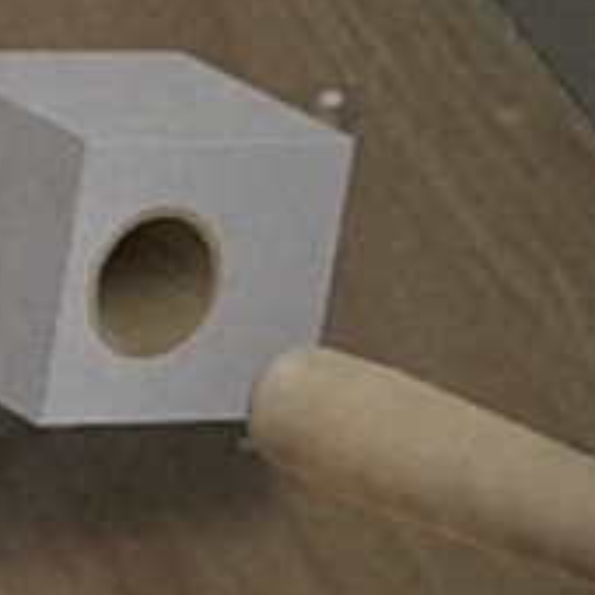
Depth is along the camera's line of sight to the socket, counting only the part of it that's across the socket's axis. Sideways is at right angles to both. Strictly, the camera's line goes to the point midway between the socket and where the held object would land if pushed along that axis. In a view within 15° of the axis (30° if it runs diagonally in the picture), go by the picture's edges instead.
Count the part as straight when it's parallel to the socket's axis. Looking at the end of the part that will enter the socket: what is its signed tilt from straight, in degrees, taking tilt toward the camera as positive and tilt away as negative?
5°
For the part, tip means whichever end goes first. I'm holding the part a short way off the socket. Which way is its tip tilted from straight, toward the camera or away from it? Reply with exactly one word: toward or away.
toward
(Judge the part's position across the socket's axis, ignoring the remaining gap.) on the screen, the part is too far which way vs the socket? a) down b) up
a
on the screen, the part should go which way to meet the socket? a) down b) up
b
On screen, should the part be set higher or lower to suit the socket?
higher
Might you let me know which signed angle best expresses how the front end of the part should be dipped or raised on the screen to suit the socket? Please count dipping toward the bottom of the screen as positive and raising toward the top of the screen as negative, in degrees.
-5°
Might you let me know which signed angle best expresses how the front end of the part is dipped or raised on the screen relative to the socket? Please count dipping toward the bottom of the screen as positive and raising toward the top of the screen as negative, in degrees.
+5°
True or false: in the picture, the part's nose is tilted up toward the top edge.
False
